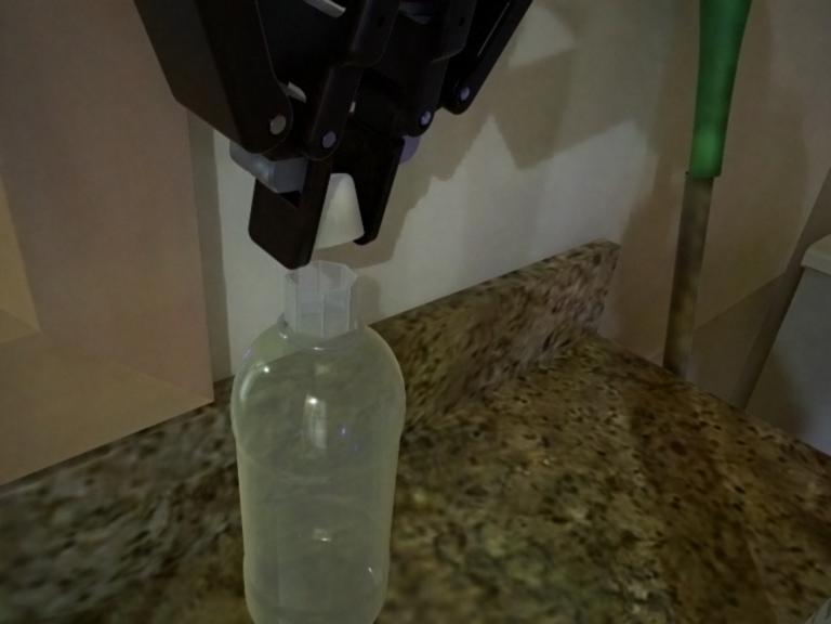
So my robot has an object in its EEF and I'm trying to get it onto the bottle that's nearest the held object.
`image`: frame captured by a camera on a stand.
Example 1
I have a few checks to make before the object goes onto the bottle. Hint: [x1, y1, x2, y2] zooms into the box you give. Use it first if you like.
[230, 200, 390, 360]
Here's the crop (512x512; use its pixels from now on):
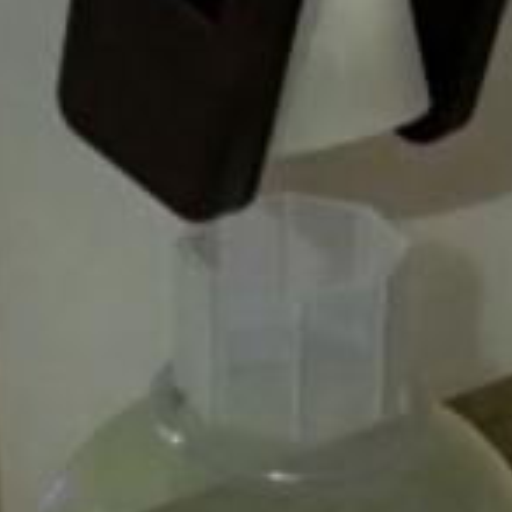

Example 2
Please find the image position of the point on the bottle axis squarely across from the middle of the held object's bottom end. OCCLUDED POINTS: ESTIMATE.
(294, 170)

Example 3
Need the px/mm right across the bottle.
10.5

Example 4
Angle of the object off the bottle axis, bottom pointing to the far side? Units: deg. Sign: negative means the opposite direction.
-15

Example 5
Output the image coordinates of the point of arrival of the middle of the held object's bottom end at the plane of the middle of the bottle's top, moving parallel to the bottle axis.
(289, 202)

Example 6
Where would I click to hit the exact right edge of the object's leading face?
(430, 106)

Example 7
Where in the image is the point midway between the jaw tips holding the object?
(270, 131)

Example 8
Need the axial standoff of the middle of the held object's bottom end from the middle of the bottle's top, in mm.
7.7

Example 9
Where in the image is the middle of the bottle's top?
(293, 243)

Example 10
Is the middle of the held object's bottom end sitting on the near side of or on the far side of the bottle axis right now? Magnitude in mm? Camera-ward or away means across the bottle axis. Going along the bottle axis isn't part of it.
8.8 mm to the far side

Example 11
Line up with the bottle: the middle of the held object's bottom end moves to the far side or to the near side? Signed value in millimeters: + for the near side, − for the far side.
+8.8

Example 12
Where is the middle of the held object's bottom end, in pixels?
(290, 131)
